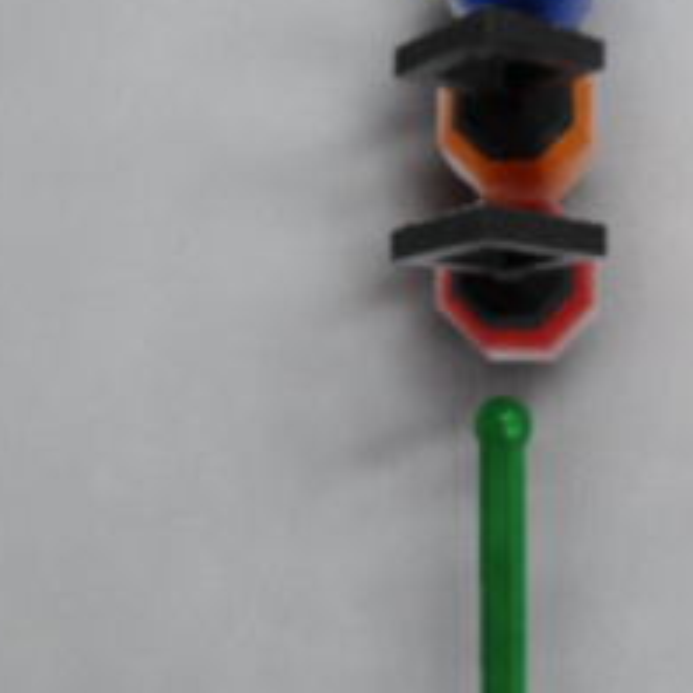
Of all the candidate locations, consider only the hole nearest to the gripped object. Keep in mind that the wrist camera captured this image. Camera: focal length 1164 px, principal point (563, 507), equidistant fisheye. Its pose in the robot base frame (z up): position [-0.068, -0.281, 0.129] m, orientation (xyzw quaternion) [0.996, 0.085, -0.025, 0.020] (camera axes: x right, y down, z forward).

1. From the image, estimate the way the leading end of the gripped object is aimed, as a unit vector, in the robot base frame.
[-0.18, 0.98, -0.05]
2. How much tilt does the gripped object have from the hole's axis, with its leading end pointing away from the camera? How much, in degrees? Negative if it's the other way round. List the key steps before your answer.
If it were straight, the gripped object would be seen about 86° from end-on
It's seen about 83° from end-on
Its back end leans 86 - 83 = 3° towards the camera, so its leading end points away from the camera
Final answer: 3
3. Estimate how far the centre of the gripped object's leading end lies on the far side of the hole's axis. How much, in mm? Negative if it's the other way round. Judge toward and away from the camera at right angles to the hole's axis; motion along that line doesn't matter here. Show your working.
Leading end at (502, 395), hole at (498, 72)
Gap along the axis ≈ 28.9 mm
Pushed straight in, it lands at (502, 83)
Its miss has a component of 11.0 px away from the camera
Scale that way ≈ 3.55 px/mm
Offset = 11.0 / 3.55 = 3.1 mm
Final answer: 3.1
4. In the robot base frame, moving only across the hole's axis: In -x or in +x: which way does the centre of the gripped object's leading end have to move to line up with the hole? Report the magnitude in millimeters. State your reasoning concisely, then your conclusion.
Move right ≈ -0.4 mm, along [0.98, 0.17, -0.11]
Move away from the camera ≈ -3.1 mm, along [-0.10, -0.02, -0.99]
x: -0.4 × 0.98 + -3.1 × -0.1 = -0.1 mm
Final answer: -x, 0.1 mm
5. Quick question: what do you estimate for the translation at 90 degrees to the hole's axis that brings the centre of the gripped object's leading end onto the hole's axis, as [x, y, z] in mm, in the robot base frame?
[0.0, 0.0, 3.1]
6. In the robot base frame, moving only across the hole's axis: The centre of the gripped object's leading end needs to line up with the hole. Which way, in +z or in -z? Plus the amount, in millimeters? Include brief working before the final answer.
Move right ≈ -0.4 mm, along [0.98, 0.17, -0.11]
Move away from the camera ≈ -3.1 mm, along [-0.10, -0.02, -0.99]
z: -0.4 × -0.11 + -3.1 × -0.99 = 3.1 mm
Final answer: +z, 3.1 mm
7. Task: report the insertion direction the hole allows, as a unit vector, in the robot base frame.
[-0.18, 0.98, 0.00]
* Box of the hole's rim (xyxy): [432, 49, 565, 93]
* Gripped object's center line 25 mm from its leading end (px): (504, 676)
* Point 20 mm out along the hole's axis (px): (497, 290)
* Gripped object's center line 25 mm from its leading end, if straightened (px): (505, 674)
